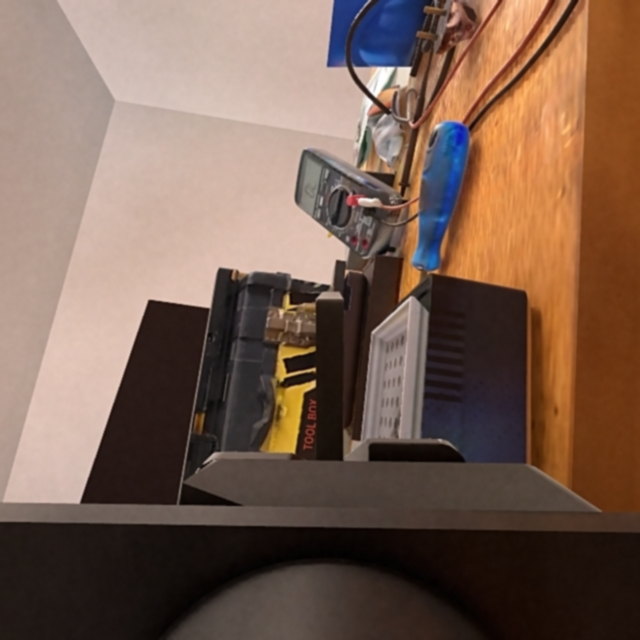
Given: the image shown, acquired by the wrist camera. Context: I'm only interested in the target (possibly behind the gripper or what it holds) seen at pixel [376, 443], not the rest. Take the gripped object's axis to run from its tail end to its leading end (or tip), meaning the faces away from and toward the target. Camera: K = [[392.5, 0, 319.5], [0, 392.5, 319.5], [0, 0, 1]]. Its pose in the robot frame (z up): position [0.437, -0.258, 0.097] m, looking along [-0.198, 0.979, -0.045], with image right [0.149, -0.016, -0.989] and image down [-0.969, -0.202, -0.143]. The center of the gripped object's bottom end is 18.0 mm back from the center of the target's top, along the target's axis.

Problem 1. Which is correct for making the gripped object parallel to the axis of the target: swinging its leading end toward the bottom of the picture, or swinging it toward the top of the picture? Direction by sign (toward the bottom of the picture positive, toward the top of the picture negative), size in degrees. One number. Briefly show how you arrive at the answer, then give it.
Leading end at [340, 438]
10 mm back along its center line: [319, 438]
If it were straight, that would be at [320, 435]
The difference has a component of 2.5 px toward the bottom of the picture
At about 2.18 px/mm, that's 2.5 / 2.18 = 1.1 mm
Its tail end leans asin(1.1 / 10) = 6° that way, so its leading end points toward the top of the picture
Answer: 6
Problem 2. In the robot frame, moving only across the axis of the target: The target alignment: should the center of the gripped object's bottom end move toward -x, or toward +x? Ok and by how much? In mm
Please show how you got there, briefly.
Move toward the bottom of the picture ≈ 0.0 mm, along [-0.89, -0.47, 0.00]
Move further from the camera ≈ 3.6 mm, along [-0.47, 0.89, 0.00]
x: 0.0 × -0.89 + 3.6 × -0.47 = -1.7 mm
Answer: -x, 1.7 mm
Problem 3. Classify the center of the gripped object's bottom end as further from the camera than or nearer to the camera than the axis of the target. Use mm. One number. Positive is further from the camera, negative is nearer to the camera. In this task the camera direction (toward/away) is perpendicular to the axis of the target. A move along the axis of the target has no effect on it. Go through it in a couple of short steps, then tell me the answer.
Leading end at [340, 438], target at [376, 443]
Gap along the axis ≈ 18.0 mm
Pushed straight on, it lands at [377, 443]
Its miss has a component of 1.7 px nearer to the camera
Scale that way ≈ 0.46 px/mm
Offset = 1.7 / 0.46 = 3.7 mm
Answer: -3.7
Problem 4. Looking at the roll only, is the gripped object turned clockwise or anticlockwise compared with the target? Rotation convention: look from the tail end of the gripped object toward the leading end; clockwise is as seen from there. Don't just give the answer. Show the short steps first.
Across its leading end, its midline runs from [340, 572] to [341, 294]
Matched to the target, that would run from [341, 602] to [340, 300]
So it's rolled about 19° clockwise
Answer: clockwise
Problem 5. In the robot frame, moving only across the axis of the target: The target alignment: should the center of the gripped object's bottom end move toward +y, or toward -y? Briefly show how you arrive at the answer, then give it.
Move toward the bottom of the picture ≈ 0.0 mm, along [-0.89, -0.47, 0.00]
Move further from the camera ≈ 3.6 mm, along [-0.47, 0.89, 0.00]
y: 0.0 × -0.47 + 3.6 × 0.89 = 3.2 mm
Answer: +y
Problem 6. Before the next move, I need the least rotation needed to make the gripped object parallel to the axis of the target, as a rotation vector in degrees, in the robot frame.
[3, 9, 0]
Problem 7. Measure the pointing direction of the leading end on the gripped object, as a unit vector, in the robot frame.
[0.15, -0.05, -0.99]
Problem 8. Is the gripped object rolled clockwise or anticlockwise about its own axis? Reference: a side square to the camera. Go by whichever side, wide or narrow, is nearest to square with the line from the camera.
clockwise
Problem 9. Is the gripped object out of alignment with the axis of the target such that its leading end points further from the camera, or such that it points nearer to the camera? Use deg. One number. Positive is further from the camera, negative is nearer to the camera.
-7
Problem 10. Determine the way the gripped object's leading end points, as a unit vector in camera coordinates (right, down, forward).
[1.00, 0.00, -0.03]
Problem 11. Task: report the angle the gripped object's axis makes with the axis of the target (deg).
9°
